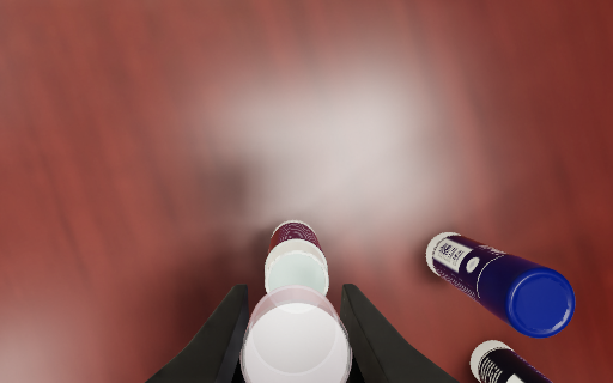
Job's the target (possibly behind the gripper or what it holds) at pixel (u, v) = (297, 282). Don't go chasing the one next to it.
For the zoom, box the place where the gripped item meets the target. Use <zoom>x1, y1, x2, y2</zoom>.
<zoom>180, 180, 380, 380</zoom>
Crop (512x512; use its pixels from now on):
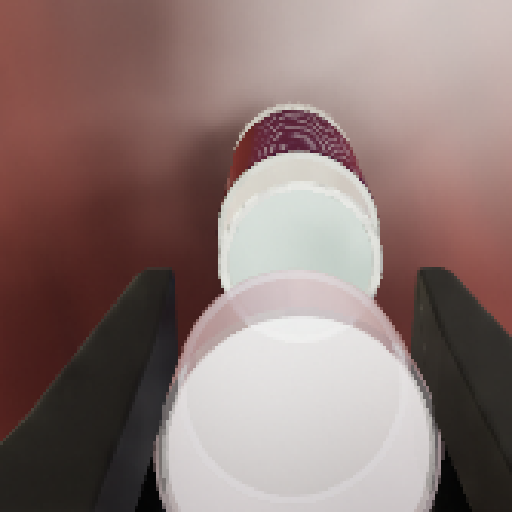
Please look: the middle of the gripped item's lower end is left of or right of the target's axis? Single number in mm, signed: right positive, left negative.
-1
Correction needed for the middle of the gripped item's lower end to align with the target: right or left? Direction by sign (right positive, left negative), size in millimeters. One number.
1
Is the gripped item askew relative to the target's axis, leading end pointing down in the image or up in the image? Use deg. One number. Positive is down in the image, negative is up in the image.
6
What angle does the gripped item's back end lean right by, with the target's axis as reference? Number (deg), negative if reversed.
0
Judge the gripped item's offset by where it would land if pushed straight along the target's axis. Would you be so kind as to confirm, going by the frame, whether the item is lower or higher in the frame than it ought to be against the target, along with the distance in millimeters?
Lower, 5 mm
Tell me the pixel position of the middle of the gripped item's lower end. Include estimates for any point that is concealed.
[293, 386]
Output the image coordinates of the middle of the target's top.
[300, 263]
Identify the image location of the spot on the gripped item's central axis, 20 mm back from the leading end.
[298, 439]
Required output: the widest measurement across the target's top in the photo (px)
166 px
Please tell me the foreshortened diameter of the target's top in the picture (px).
160 px
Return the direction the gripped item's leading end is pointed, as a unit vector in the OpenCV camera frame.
[-0.05, 0.06, 1.00]
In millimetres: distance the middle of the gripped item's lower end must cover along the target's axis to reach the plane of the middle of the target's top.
Can't tell exactly from nearly end-on: about 30 to 48 mm. A look from the side would settle it.
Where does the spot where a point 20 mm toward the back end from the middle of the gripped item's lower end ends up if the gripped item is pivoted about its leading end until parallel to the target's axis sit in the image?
[296, 462]
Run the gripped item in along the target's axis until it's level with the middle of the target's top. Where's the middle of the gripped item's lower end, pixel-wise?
[290, 299]
